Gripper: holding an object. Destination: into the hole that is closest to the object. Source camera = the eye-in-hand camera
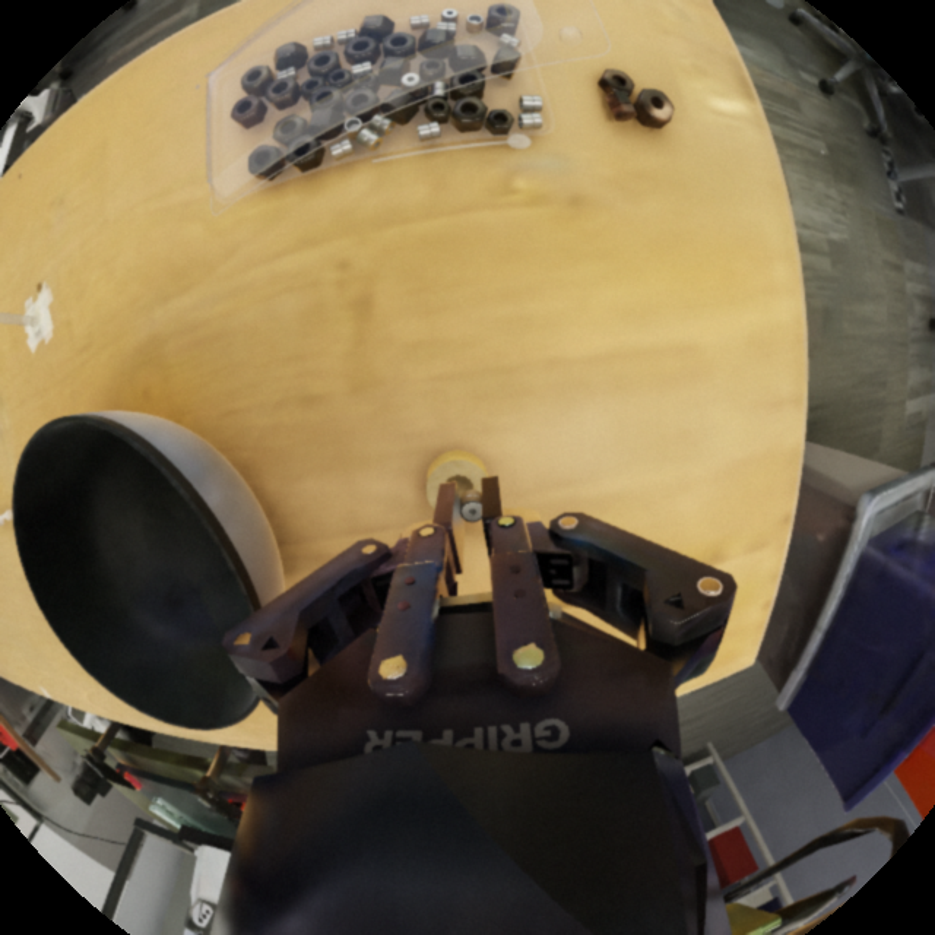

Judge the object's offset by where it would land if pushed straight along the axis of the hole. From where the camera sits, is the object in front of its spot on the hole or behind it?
in front
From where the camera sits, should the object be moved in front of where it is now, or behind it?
behind
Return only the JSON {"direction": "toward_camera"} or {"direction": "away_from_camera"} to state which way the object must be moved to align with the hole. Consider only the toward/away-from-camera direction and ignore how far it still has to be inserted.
{"direction": "away_from_camera"}
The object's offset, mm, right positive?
5.8 mm
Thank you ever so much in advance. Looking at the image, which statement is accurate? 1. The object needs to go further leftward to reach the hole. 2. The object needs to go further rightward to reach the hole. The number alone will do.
1
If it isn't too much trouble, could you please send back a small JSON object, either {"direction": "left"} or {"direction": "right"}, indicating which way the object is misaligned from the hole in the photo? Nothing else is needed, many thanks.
{"direction": "right"}
